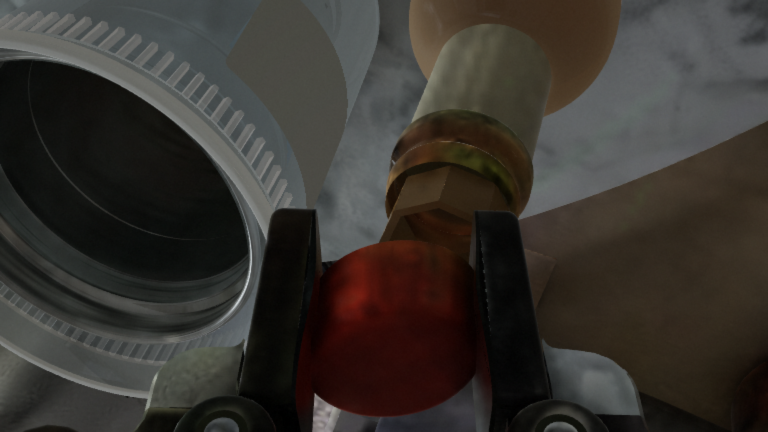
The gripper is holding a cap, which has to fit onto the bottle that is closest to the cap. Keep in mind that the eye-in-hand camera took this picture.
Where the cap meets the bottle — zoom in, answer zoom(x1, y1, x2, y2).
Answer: zoom(170, 52, 550, 432)
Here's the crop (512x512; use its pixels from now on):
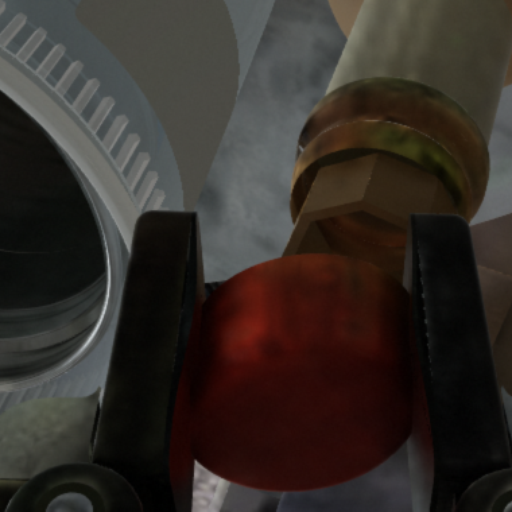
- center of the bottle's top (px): (364, 268)
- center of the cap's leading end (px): (303, 333)
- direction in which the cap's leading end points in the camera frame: [-0.01, -0.64, 0.77]
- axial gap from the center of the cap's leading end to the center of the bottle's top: 15.8 mm
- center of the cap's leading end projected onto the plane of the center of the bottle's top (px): (335, 245)
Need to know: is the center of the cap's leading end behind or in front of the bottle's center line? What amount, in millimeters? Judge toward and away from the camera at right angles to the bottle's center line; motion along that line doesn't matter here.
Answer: 2.1 mm in front
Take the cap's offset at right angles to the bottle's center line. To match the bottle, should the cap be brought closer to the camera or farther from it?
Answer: Farther
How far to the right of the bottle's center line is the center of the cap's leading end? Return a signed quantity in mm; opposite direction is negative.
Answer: -4.4
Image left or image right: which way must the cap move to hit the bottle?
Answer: Image right
